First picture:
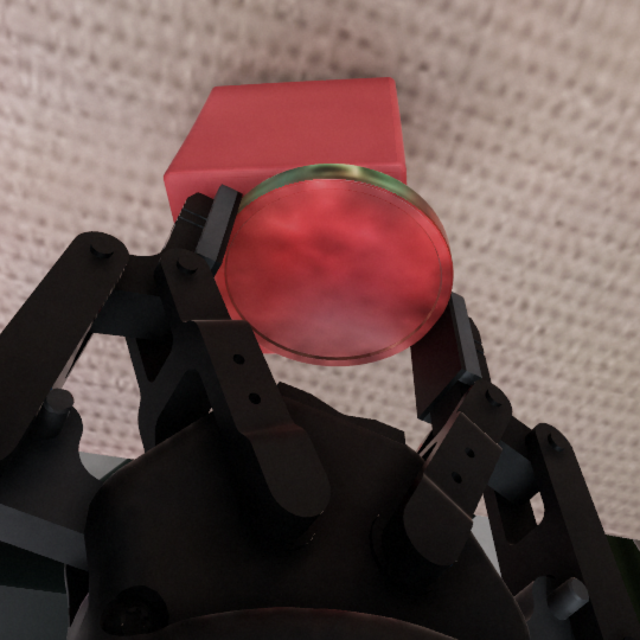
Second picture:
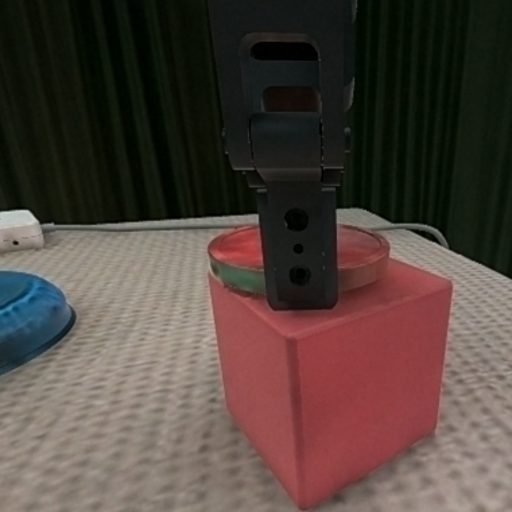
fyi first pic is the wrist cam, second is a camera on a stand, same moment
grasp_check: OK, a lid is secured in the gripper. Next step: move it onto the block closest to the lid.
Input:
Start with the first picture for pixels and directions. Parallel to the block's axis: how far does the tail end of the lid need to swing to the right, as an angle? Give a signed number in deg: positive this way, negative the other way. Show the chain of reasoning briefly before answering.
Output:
Leading end at (334, 264)
10 mm back along its center line: (332, 285)
If it were straight, that would be at (333, 284)
The difference has a component of 0.4 px to the left
At about 3.41 px/mm, that's 0.4 / 3.41 = 0.1 mm
Its tail end leans asin(0.1 / 10) = 1° that way, so its leading end points to the right
Final answer: 1
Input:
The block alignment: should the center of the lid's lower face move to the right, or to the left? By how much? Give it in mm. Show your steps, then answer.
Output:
Leading end at (334, 264), block at (296, 270)
Gap along the axis ≈ 2.3 mm
Pushed straight on, it lands at (334, 259)
Its miss has a component of 37.2 px to the right
Scale that way ≈ 3.22 px/mm
Offset = 37.2 / 3.22 = 11.6 mm
Final answer: Left, 11.6 mm
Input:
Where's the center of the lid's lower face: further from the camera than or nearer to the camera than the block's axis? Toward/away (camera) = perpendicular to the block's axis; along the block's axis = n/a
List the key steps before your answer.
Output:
The first picture: leading end at (334, 264), block at (296, 270)
The second picture: leading end at (301, 261), block at (326, 273)
Let g be the gap along the axis, d the offset away from the first picture's camera, and s the offset to the right in the first picture
s ≈ 11.6 mm
In the first picture it looks -3.3 mm out along the axis: 0.61 g + 0.79 d - 0.04 s = -3.3
In the second picture it looks 5.0 mm out along the axis: 0.94 g + 0.14 d + 0.31 s = 5.0
Solving: g = 2.3 mm, d = -5.4 mm
Final answer: Nearer
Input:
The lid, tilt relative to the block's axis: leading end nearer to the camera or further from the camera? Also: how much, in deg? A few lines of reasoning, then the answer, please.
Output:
If it were straight, the lid would be seen about 37° from end-on
It's seen about 38° from end-on
Its tail end leans 38 - 37 = 1° further from the camera, so its leading end points nearer to the camera
Final answer: Nearer, 1°
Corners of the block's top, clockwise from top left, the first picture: (160, 174), (407, 161), (411, 351), (204, 359)
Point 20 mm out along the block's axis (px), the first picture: (290, 313)
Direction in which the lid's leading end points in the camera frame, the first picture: [0.03, -0.51, 0.86]
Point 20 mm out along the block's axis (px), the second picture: (325, 222)
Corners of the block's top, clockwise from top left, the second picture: (202, 267), (346, 239), (458, 279), (288, 336)
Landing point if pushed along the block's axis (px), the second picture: (302, 266)
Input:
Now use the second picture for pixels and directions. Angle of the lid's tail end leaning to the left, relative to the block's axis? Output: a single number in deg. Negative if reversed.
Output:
-1
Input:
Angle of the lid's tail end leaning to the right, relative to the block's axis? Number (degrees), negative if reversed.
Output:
1
